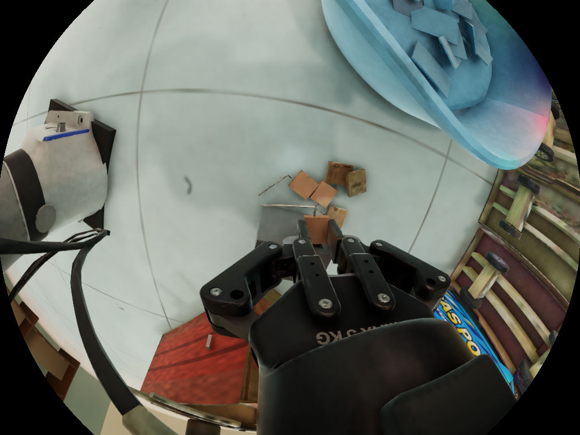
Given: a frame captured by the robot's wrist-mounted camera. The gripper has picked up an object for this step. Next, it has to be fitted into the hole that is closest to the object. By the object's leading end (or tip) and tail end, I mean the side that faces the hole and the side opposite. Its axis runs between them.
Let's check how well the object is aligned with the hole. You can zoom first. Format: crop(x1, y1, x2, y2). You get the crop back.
crop(250, 180, 350, 280)
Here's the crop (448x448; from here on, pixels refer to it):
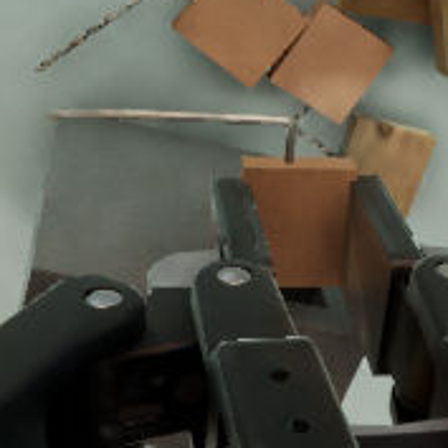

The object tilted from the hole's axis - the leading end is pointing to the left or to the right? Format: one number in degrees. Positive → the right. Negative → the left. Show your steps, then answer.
Leading end at [288, 280]
30 mm back along its center line: [301, 135]
If it were straight, that would be at [341, 142]
The difference has a component of 39.5 px to the left
At about 5.51 px/mm, that's 39.5 / 5.51 = 7.2 mm
Its tail end leans asin(7.2 / 30) = 14° that way, so its leading end points to the right
So: 14

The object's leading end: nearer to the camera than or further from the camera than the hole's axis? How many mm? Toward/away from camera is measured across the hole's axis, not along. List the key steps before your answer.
Leading end at [288, 280], hole at [267, 285]
Gap along the axis ≈ 4.8 mm
Pushed straight in, it lands at [280, 299]
Its miss has a component of 9.2 px nearer to the camera
Scale that way ≈ 2.47 px/mm
Offset = 9.2 / 2.47 = 3.7 mm
So: Nearer, 3.7 mm

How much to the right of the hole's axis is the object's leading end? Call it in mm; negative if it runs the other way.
3.5

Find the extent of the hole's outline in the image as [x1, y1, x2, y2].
[208, 261, 327, 308]

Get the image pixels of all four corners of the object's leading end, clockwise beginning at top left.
[233, 273], [338, 272], [343, 286], [236, 287]

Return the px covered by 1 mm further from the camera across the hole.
2.4

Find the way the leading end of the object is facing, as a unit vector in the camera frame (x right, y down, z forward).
[-0.03, 0.92, 0.39]

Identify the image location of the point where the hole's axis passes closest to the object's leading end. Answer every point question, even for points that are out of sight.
[275, 265]
